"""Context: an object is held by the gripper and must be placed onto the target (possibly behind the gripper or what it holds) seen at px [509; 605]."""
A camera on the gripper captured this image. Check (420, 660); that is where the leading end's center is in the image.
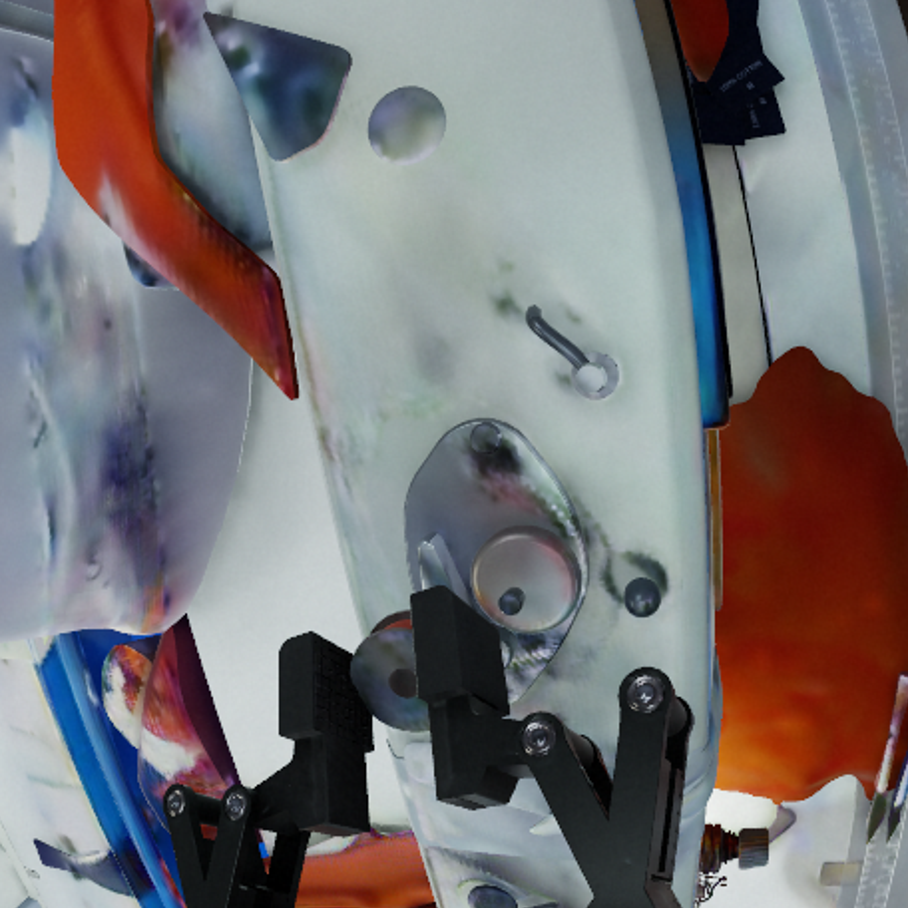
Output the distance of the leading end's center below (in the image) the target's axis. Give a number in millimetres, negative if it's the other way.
-2.2
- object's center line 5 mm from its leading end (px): (412, 673)
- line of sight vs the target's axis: 27°
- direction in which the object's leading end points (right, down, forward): [0.25, -0.28, 0.93]
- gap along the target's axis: 34.9 mm
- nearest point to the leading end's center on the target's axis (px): (463, 677)
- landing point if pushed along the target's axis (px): (473, 592)
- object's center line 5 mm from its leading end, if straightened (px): (410, 672)
